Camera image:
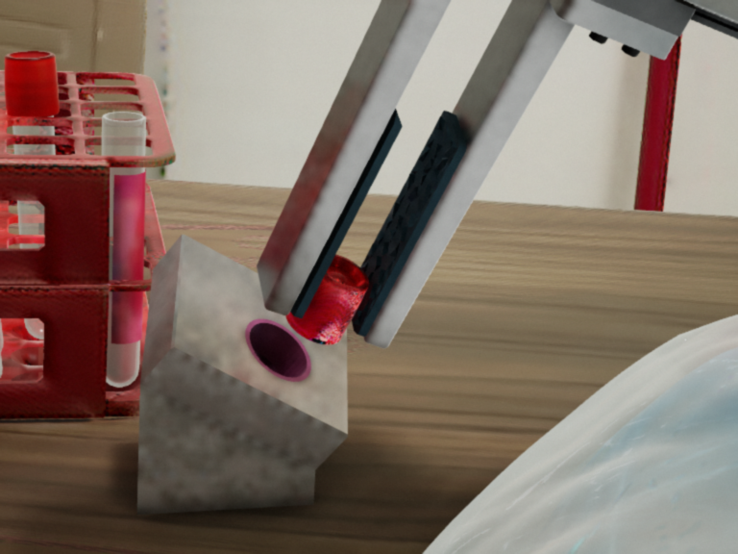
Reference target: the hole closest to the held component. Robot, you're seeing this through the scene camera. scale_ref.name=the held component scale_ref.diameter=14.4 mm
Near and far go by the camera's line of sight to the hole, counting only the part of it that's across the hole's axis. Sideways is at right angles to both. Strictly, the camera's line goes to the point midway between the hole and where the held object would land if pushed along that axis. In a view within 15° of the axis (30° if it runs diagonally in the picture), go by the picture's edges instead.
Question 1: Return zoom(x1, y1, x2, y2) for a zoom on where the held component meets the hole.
zoom(190, 230, 390, 430)
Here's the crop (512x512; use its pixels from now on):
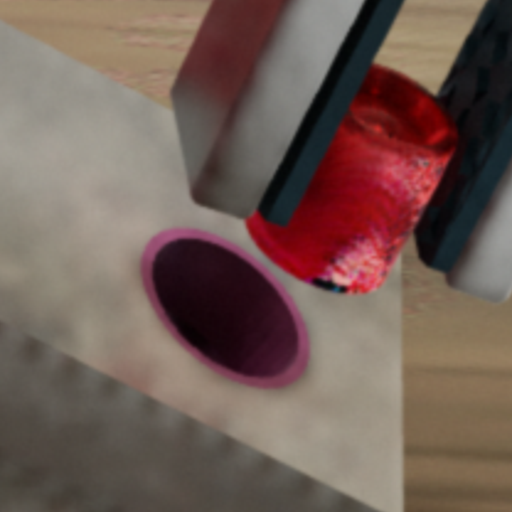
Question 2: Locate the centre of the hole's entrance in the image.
(226, 307)
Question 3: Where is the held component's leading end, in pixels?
(314, 244)
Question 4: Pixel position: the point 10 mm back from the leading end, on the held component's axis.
(361, 159)
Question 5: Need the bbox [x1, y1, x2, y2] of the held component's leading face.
[241, 193, 385, 296]
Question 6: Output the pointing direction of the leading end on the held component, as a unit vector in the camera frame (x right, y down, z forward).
[-0.44, 0.77, 0.46]
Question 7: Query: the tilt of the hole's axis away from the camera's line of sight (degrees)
56
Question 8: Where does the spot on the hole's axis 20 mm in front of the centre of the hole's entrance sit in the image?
(348, 172)
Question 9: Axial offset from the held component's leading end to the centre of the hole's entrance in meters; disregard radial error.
0.0140 m
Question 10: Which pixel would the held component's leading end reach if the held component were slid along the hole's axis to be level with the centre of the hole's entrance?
(227, 338)
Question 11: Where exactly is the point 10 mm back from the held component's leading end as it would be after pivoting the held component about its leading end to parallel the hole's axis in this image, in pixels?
(377, 175)
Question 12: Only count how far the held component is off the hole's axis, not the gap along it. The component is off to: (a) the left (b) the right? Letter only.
b
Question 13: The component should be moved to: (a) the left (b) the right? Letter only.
a
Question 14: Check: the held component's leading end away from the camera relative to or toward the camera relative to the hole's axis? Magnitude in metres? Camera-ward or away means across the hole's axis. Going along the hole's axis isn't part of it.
0.0035 m toward
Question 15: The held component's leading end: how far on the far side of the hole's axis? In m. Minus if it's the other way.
-0.0035
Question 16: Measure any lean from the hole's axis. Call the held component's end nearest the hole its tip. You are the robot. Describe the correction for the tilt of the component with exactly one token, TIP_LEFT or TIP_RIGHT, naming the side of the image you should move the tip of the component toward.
TIP_LEFT
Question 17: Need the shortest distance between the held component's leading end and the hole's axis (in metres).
0.0041
